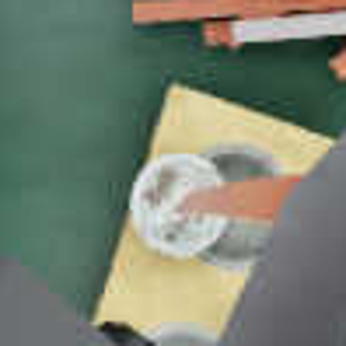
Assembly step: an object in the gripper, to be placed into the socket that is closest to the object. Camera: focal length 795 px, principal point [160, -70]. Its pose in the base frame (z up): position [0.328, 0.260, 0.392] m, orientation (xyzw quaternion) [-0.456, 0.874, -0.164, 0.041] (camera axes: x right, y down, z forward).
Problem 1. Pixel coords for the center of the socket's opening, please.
[235, 205]
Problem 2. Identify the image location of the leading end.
[179, 203]
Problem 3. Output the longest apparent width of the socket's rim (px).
111
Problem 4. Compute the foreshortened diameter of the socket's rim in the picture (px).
101
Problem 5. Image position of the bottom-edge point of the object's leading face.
[179, 255]
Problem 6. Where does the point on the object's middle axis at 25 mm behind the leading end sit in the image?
[184, 203]
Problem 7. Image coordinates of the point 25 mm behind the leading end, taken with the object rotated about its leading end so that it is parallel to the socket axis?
[185, 203]
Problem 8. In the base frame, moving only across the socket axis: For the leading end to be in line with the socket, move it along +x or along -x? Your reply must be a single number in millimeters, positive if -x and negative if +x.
+15.1
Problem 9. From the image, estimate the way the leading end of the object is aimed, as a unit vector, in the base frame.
[0.00, -0.02, -1.00]
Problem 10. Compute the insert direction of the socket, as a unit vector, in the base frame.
[0.00, 0.00, -1.00]
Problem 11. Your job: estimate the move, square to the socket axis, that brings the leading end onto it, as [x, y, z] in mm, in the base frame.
[-15.1, -19.9, 0.0]
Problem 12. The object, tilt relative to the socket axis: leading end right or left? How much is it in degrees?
1° right
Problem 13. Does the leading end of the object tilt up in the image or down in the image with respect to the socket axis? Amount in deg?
0°
